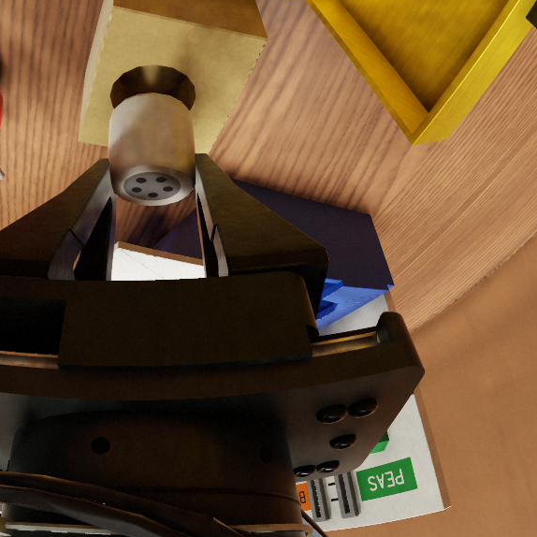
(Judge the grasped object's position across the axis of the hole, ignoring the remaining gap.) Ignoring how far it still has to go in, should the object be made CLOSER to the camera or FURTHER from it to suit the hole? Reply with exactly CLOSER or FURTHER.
CLOSER

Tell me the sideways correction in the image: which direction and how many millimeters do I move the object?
Right, 0.7 mm

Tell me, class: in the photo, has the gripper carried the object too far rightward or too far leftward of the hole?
It has carried it too far leftward.

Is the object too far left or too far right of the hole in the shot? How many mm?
Left, 0.7 mm

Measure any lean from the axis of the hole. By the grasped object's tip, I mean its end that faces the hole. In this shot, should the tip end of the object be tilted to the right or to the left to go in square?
It should be tilted to the left.

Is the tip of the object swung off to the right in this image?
Yes.

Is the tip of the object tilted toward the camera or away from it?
toward
